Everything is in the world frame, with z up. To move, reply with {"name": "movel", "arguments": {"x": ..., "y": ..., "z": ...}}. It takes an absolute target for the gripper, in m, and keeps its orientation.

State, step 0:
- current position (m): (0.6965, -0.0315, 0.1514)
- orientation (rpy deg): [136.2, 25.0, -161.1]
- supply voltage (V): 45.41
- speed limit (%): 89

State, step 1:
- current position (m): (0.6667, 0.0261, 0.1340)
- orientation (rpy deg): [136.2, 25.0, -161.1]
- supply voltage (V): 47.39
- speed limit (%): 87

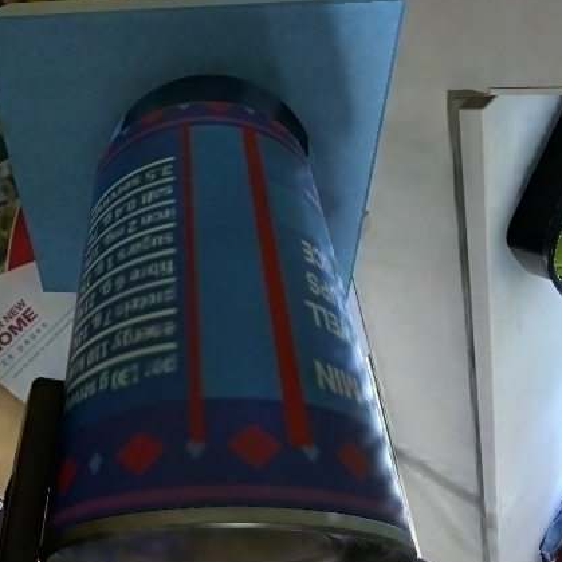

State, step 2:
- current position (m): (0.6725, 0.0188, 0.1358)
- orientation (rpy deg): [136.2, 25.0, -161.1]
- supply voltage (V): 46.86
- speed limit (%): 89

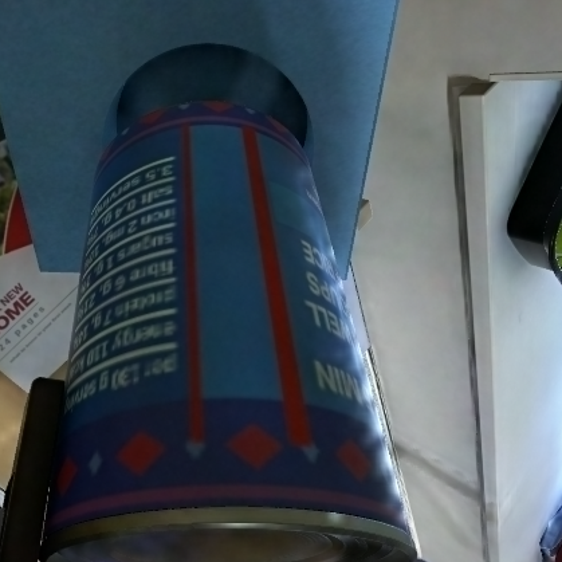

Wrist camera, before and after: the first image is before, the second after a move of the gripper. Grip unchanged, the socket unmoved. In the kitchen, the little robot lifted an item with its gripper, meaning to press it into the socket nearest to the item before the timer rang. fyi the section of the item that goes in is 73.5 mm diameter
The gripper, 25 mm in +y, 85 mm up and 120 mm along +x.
{"name": "movel", "arguments": {"x": 0.7925, "y": 0.0438, "z": 0.2208}}
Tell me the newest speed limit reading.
89%
